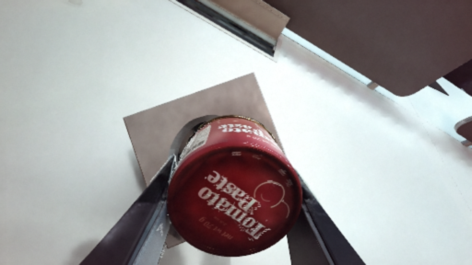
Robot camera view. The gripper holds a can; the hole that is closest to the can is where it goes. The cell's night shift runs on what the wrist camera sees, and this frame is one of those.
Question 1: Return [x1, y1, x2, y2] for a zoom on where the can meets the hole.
[130, 50, 330, 250]
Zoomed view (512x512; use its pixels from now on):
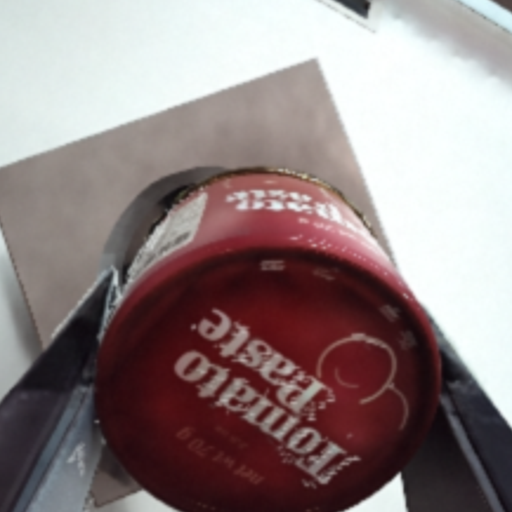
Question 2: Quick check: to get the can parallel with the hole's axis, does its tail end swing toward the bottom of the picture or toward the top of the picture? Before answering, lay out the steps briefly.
Leading end at [261, 285]
30 mm back along its center line: [267, 366]
If it were straight, that would be at [265, 298]
The difference has a component of 70.3 px toward the bottom of the picture
At about 6.26 px/mm, that's 70.3 / 6.26 = 11.2 mm
Its tail end leans asin(11.2 / 30) = 22° that way, so its leading end points toward the top of the picture
Answer: Up
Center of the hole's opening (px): [214, 279]
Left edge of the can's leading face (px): [137, 286]
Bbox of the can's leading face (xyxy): [137, 165, 382, 387]
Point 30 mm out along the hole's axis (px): [202, 289]
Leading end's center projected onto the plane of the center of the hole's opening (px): [260, 280]
